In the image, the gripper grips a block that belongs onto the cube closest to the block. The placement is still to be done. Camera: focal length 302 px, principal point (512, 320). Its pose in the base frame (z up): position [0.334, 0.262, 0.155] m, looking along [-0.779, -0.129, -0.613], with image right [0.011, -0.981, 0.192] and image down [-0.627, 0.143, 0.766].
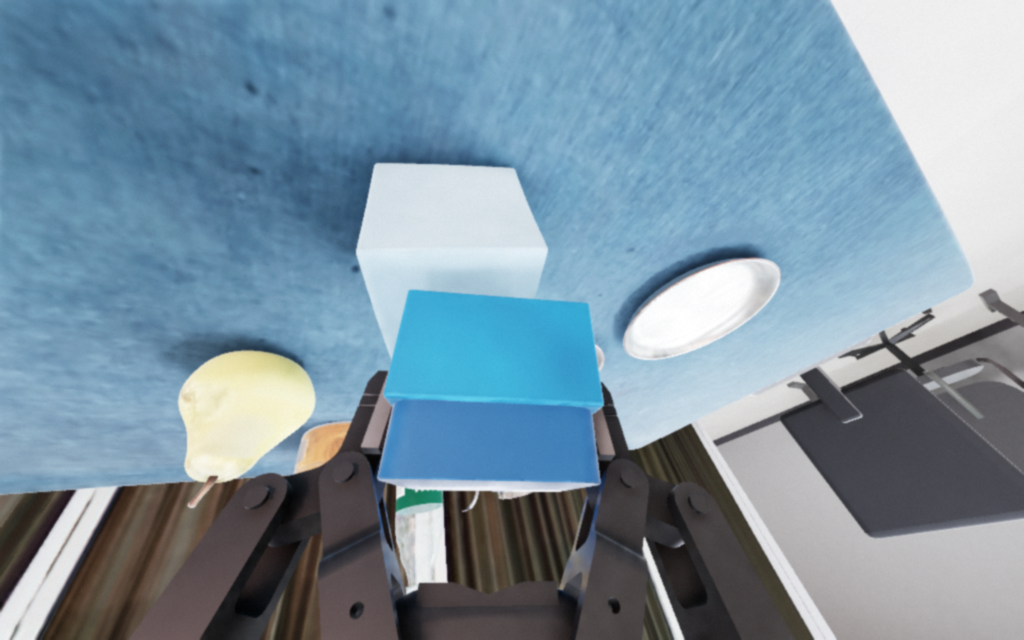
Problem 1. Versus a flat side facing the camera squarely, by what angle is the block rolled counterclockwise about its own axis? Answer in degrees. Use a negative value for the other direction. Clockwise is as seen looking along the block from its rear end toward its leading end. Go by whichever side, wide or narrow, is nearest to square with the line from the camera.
-2.5
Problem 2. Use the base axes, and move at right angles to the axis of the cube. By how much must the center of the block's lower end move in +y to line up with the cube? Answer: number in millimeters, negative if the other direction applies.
14.2
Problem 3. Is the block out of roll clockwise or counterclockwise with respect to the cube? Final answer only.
counterclockwise
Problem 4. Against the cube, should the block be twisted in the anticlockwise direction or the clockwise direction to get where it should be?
clockwise
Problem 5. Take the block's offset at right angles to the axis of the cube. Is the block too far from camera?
Yes
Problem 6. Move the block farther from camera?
No
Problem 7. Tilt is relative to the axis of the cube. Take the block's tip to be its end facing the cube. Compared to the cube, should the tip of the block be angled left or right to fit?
Left.
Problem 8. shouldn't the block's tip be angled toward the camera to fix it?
no
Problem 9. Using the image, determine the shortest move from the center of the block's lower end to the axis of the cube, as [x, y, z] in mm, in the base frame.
[3.9, 14.2, 0.0]
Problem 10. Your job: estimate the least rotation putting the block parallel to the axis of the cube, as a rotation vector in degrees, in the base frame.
[12, 7, 0]
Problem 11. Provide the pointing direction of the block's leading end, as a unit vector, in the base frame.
[0.12, -0.20, -0.97]
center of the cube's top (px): (458, 317)
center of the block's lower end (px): (495, 338)
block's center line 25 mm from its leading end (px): (492, 396)
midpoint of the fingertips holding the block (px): (492, 378)
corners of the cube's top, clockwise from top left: (354, 255), (547, 251), (520, 353), (391, 366)
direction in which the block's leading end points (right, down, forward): [0.01, -0.85, 0.53]
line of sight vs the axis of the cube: 49.8°
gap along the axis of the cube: 11.7 mm
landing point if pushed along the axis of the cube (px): (491, 318)
